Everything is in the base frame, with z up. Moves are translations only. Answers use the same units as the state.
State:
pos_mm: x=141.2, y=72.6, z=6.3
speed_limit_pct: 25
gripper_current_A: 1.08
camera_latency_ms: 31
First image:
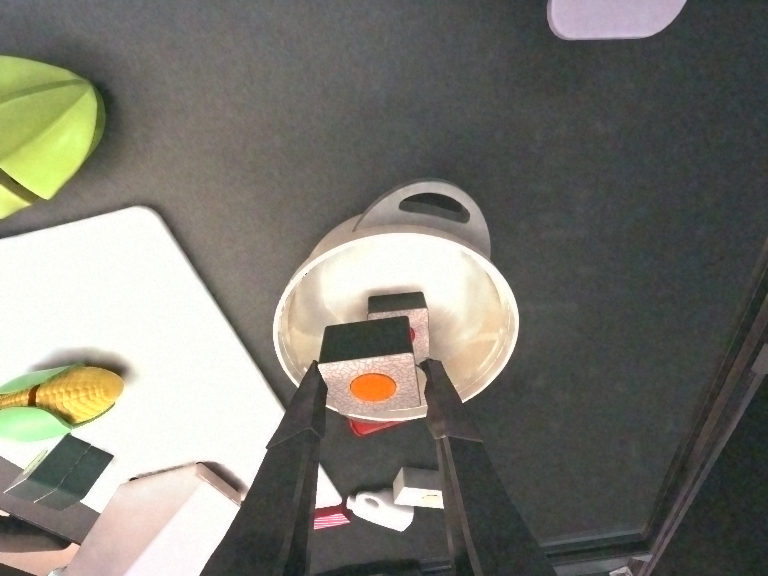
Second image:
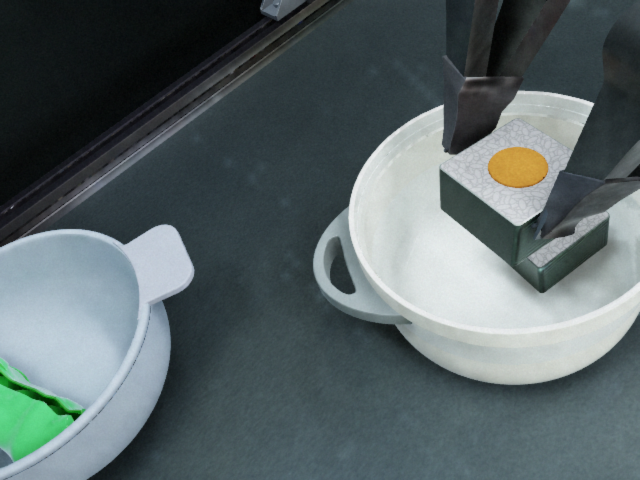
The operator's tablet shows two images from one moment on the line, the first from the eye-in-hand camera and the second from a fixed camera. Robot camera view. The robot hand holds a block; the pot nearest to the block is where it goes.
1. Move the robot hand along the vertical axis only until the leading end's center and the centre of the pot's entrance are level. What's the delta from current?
x=0.0, y=0.0, z=-3.3
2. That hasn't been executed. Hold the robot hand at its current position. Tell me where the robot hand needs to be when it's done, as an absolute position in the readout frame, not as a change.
x=141.2, y=72.6, z=6.3
